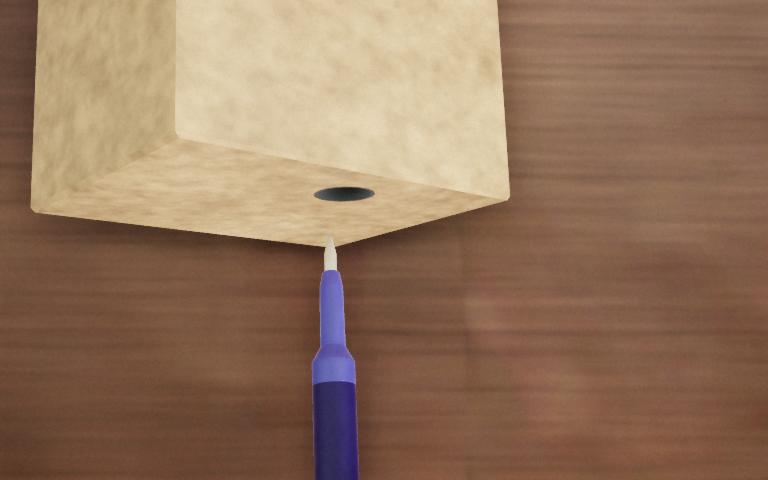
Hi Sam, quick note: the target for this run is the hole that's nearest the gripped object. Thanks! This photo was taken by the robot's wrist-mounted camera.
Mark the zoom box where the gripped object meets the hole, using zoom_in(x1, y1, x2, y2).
zoom_in(180, 90, 510, 420)
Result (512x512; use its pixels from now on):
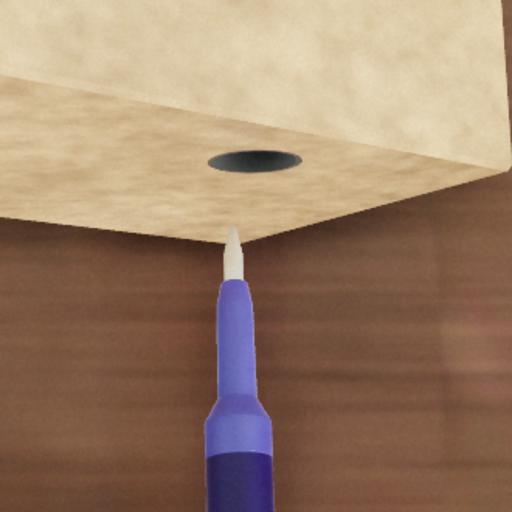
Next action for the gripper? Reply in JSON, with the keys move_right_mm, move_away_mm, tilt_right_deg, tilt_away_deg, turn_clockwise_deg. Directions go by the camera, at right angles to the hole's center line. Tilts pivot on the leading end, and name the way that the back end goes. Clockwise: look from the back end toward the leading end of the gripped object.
{"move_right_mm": 2.1, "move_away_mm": -2.7, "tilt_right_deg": 0, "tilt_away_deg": 11, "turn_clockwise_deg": 0}
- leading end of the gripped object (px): (232, 227)
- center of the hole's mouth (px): (255, 161)
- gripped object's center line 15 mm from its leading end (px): (237, 398)
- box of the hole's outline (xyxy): [212, 151, 297, 172]
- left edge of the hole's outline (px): (212, 163)
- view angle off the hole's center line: 76 deg
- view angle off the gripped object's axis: 68 deg
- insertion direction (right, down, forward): [-0.04, -0.98, 0.19]
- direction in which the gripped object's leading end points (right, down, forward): [-0.05, -0.93, 0.38]
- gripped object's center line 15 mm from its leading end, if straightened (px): (237, 405)
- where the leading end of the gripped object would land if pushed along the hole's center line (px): (230, 170)
